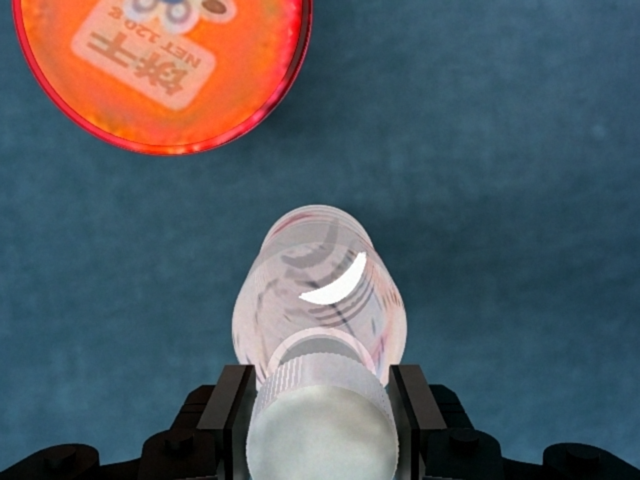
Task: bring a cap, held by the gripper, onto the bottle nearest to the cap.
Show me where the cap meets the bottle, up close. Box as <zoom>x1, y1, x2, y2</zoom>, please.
<zoom>150, 190, 440, 480</zoom>
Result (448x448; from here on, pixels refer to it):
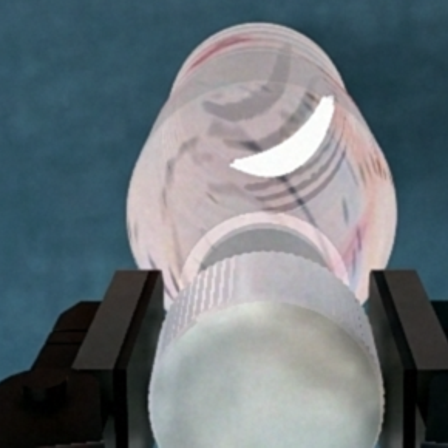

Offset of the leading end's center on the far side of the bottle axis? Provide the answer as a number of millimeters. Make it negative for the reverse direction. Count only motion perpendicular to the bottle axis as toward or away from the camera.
-4

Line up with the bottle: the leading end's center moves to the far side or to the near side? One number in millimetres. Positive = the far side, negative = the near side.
+4

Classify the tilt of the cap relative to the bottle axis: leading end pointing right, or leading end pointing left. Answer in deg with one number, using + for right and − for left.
+1

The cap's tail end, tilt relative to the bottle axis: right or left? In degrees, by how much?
left, 1 degree

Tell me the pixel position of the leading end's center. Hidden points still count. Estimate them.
[266, 352]

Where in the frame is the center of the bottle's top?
[264, 295]

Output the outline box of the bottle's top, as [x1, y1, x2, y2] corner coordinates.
[178, 213, 349, 376]

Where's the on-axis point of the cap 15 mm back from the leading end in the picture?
[266, 400]

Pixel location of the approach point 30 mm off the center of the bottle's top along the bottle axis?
[266, 366]

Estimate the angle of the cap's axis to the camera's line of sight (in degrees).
25 degrees

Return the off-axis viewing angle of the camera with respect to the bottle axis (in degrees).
21 degrees

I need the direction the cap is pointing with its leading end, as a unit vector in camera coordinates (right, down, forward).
[0.00, -0.17, 0.99]

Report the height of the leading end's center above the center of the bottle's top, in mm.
34 mm

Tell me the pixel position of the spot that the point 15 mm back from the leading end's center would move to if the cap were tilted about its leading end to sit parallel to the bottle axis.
[267, 399]

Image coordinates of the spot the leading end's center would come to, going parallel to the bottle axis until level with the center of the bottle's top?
[263, 274]

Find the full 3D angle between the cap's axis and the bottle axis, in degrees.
1 degree
